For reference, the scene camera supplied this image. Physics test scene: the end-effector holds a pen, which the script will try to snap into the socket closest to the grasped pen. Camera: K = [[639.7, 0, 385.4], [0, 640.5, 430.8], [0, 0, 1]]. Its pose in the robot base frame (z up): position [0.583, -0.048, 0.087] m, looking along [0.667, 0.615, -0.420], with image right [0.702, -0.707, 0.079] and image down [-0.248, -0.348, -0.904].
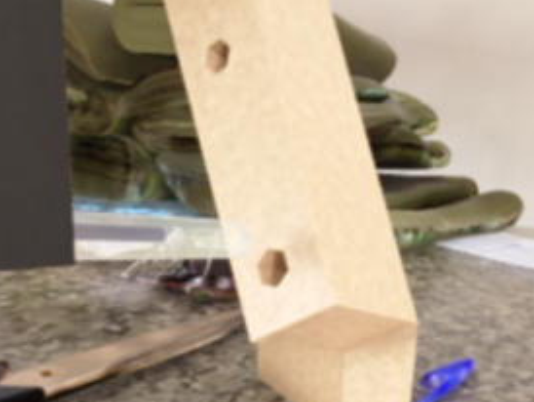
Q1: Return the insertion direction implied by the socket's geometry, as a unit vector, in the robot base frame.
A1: [0.93, 0.22, -0.29]
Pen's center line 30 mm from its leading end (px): (115, 236)
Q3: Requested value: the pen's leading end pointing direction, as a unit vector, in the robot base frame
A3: [0.97, 0.23, -0.10]
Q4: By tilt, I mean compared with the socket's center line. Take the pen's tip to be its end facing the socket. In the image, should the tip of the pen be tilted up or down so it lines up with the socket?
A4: down
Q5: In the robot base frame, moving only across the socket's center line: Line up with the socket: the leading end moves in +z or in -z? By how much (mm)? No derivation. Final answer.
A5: -z, 3.6 mm
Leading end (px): (238, 239)
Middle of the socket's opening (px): (272, 267)
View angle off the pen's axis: 42.9°
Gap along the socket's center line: 12.4 mm
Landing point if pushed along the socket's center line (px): (275, 250)
